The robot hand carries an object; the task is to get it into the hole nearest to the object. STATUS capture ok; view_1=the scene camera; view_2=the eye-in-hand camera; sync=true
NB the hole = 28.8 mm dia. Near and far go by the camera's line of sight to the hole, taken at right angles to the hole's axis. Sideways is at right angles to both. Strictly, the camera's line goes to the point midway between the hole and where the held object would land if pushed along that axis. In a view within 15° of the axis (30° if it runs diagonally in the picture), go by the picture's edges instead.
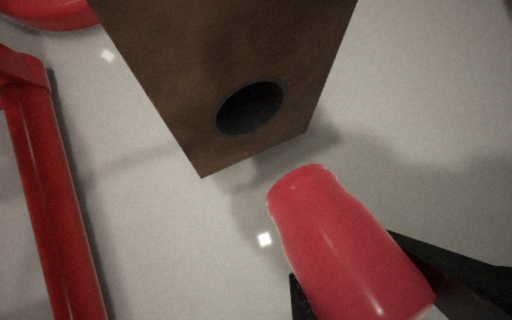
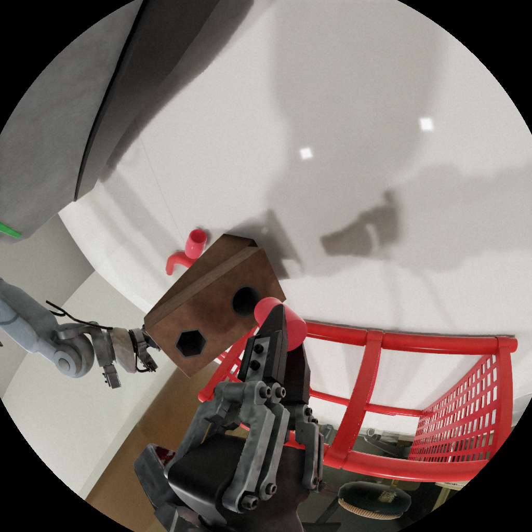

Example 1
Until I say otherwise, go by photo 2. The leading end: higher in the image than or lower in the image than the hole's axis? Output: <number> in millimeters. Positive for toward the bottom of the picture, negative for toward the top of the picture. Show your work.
Leading end at [267, 309], hole at [246, 301]
Gap along the axis ≈ 34.2 mm
Pushed straight in, it lands at [247, 300]
Its miss has a component of 1.9 px toward the top of the picture
Scale that way ≈ 1.04 px/mm
Offset = 1.9 / 1.04 = 1.8 mm
So: -1.8
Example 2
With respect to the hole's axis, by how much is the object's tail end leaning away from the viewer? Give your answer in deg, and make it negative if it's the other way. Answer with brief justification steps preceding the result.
Leading end at [267, 309]
30 mm back along its center line: [284, 328]
If it were straight, that would be at [291, 321]
The difference has a component of 2.6 px toward the viewer
At about 0.96 px/mm, that's 2.6 / 0.96 = 2.7 mm
Its tail end leans asin(2.7 / 30) = 5° that way, so its leading end points away from the viewer
So: -5
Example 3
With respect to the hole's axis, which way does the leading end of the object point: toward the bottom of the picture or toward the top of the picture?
Up
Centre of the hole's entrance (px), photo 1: [250, 111]
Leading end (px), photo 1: [296, 187]
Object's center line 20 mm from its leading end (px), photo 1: [331, 241]
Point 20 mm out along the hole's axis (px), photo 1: [275, 152]
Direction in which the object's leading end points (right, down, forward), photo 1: [-0.40, -0.70, 0.59]
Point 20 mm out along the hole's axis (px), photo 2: [257, 307]
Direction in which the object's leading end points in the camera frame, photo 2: [-0.38, -0.26, 0.88]
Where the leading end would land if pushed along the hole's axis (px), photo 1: [252, 113]
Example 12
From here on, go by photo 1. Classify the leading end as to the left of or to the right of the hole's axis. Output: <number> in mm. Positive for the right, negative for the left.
0.2
